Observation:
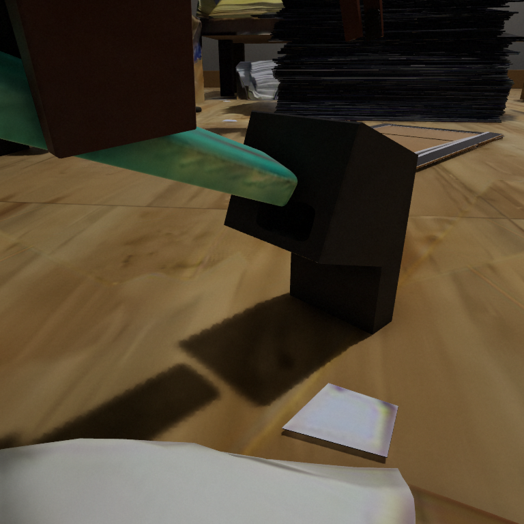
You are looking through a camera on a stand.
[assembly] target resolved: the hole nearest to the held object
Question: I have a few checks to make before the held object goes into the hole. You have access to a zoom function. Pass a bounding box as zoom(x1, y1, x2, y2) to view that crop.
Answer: zoom(80, 40, 380, 340)
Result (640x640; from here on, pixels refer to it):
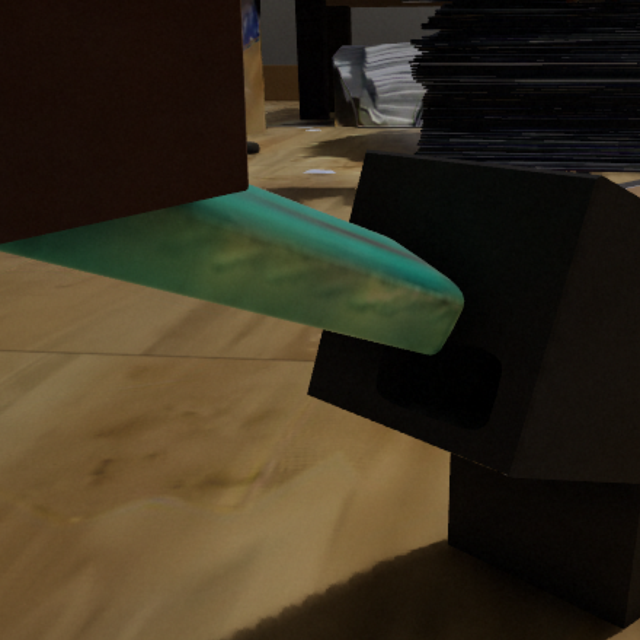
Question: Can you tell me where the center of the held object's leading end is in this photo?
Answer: x=410, y=295
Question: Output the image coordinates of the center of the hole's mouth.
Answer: x=435, y=377
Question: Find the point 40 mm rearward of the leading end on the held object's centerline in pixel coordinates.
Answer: x=184, y=223
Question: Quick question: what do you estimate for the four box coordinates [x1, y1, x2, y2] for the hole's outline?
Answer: [376, 329, 501, 429]
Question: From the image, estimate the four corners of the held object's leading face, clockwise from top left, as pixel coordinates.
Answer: x=383, y=231, x=475, y=297, x=438, y=363, x=352, y=293
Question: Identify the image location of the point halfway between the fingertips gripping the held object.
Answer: x=20, y=166
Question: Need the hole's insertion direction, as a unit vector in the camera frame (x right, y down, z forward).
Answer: [0.67, 0.03, 0.74]
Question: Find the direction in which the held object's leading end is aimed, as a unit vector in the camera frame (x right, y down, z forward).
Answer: [0.66, 0.05, 0.75]
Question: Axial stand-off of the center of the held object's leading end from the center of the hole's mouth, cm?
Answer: 0.3 cm
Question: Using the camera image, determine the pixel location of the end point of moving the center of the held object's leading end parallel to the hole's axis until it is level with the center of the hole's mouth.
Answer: x=424, y=299
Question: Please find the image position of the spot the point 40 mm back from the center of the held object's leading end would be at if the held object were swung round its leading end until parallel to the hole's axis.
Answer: x=180, y=231
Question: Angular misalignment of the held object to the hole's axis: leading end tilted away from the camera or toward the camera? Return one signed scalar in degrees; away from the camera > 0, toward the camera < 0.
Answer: +0.6
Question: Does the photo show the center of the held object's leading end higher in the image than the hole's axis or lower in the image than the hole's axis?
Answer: higher
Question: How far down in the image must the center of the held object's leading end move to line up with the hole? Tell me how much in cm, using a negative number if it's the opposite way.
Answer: +1.1
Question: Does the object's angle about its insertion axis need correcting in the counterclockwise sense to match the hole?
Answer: Yes.
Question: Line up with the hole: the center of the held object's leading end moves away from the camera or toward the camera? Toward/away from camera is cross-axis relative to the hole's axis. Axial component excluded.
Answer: toward
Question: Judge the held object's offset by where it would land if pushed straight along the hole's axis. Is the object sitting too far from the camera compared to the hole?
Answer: Yes
